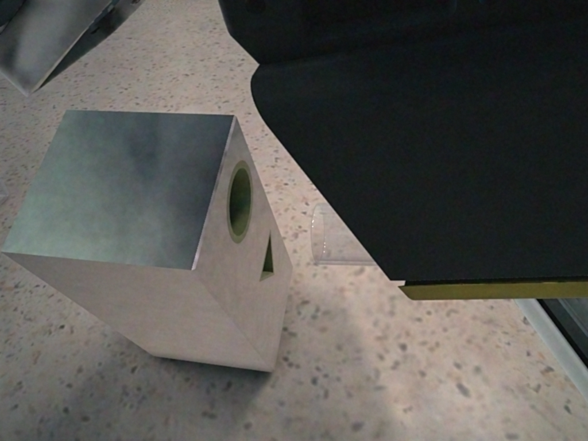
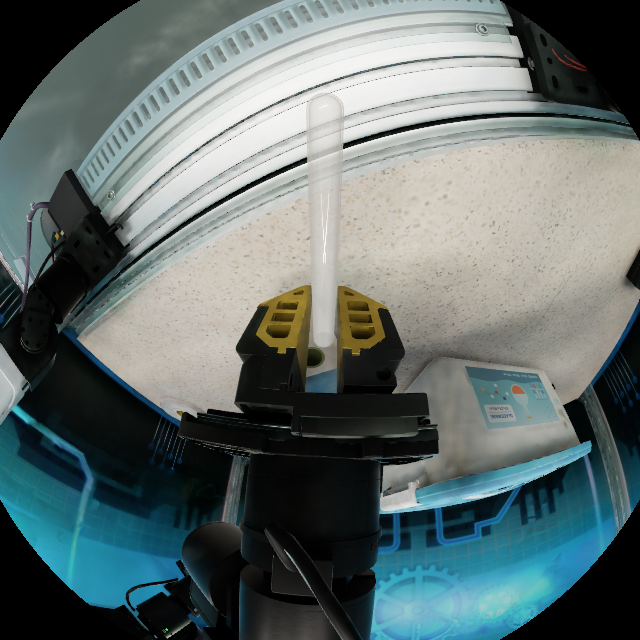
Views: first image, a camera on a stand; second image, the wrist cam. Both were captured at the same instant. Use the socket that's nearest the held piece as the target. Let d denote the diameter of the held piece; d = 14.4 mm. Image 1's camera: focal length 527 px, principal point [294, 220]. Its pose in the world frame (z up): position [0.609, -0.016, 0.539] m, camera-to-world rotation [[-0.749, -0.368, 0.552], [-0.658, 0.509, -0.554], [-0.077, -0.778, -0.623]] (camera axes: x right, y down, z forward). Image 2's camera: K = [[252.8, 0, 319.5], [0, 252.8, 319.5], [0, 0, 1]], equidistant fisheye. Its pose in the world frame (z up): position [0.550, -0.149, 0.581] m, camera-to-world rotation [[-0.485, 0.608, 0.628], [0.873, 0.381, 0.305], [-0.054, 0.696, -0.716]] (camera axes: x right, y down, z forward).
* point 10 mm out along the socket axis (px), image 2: [311, 349]
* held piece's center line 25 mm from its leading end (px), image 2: [323, 316]
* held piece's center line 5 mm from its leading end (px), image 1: [338, 233]
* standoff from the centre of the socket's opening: 21.6 mm
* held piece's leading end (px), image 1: [317, 233]
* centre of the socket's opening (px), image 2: [311, 357]
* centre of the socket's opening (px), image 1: [240, 202]
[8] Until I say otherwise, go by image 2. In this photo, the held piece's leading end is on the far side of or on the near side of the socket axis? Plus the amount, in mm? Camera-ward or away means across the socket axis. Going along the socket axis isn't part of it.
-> 0.3 mm to the near side
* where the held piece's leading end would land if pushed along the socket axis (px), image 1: [229, 226]
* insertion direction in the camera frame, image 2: [0.00, 0.72, 0.70]
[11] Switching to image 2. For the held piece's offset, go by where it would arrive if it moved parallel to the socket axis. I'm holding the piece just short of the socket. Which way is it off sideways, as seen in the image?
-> Right.
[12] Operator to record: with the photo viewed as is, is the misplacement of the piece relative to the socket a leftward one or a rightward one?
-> Rightward
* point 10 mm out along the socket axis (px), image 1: [278, 204]
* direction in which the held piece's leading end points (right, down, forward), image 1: [-0.96, 0.00, 0.27]
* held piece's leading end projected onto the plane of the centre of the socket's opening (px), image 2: [323, 357]
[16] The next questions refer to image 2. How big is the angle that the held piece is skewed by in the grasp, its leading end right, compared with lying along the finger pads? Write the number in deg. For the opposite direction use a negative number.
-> 0
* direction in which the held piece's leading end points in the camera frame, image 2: [0.00, 0.65, 0.76]
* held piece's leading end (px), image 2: [323, 339]
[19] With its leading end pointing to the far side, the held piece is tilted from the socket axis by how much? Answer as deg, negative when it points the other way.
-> +5
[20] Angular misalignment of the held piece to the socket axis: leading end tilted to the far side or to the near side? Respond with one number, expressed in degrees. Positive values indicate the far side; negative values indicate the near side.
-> +5
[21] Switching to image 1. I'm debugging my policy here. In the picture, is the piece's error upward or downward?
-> Downward
